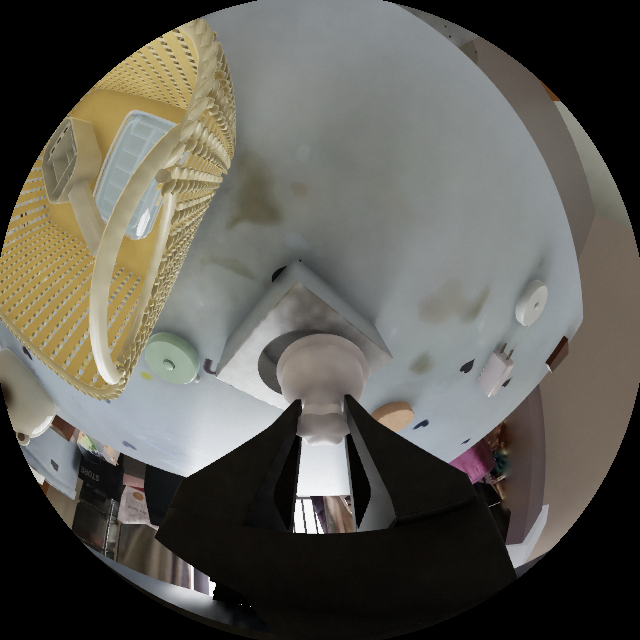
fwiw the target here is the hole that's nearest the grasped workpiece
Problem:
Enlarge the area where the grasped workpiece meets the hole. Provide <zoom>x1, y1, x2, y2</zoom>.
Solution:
<zoom>180, 260, 420, 500</zoom>
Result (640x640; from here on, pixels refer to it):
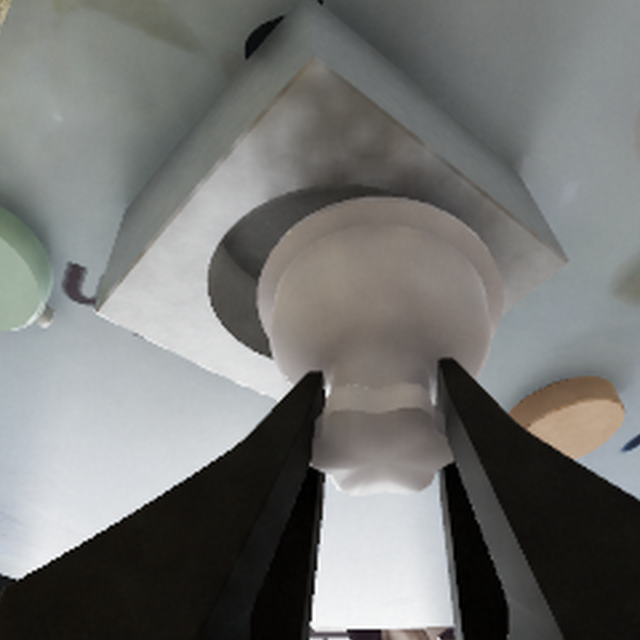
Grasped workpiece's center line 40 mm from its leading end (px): (380, 446)
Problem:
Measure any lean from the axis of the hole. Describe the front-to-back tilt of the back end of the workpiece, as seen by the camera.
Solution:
Leaning toward the camera
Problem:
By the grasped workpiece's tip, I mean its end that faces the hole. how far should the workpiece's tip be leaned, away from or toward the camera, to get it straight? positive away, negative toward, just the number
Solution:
-9°
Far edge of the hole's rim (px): (350, 366)
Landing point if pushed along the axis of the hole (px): (376, 283)
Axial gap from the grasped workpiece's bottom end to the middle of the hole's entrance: 5.8 mm
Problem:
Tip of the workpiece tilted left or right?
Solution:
Right
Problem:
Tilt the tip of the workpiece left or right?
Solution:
Left
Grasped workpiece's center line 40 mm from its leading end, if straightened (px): (413, 461)
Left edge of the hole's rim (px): (211, 306)
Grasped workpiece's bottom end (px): (380, 301)
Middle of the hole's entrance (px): (335, 289)
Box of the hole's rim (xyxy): [207, 184, 458, 368]
